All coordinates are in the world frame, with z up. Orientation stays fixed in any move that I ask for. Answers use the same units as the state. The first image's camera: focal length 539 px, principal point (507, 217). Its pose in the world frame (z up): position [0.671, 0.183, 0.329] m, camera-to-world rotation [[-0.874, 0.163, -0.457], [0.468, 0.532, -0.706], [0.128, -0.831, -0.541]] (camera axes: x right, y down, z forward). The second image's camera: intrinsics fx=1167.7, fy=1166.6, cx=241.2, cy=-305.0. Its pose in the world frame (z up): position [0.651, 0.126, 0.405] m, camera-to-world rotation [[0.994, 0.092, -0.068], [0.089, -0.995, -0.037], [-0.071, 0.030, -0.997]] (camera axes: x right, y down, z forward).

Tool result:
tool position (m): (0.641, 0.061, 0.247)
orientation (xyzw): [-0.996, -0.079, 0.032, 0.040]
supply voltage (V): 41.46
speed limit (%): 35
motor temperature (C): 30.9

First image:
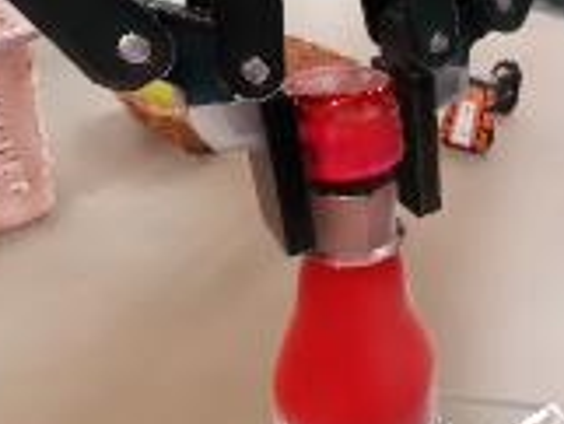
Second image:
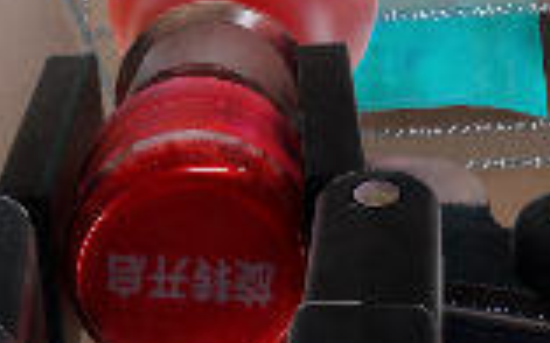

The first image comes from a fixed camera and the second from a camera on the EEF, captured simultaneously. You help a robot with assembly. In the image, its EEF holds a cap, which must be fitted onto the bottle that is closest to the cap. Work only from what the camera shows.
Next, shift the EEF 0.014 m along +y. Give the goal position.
(0.641, 0.075, 0.247)

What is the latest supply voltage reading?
41.46 V

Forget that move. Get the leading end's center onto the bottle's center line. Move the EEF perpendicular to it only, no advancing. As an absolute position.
(0.641, 0.063, 0.247)
